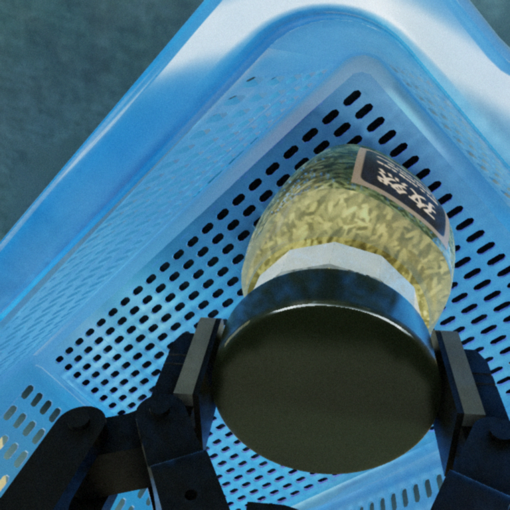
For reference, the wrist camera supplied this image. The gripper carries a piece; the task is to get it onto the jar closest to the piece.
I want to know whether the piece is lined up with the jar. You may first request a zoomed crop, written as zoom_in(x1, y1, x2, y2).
zoom_in(150, 160, 460, 470)
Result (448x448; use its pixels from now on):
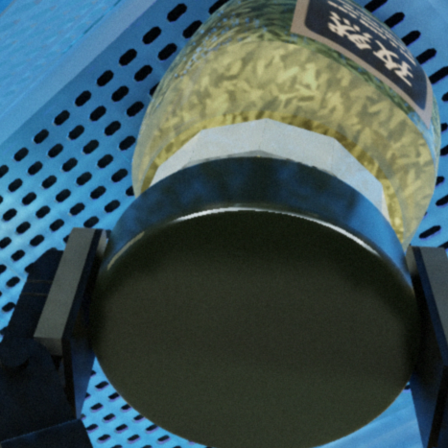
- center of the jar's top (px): (257, 264)
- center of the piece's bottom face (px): (251, 284)
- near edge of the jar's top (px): (281, 153)
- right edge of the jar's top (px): (390, 295)
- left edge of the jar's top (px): (131, 235)
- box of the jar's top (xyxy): [133, 151, 393, 363]
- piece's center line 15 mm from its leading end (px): (250, 333)
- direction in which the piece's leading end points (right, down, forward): [0.12, -0.48, 0.87]
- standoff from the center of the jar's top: 6.3 mm
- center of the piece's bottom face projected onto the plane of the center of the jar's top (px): (255, 266)
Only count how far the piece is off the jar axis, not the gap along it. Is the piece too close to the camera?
No.
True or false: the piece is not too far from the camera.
False
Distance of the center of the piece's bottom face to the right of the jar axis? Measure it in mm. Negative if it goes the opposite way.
-0.4
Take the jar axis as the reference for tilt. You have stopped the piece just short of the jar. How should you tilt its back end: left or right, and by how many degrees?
Left, 7°
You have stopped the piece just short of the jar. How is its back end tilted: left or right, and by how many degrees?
Right, 7°
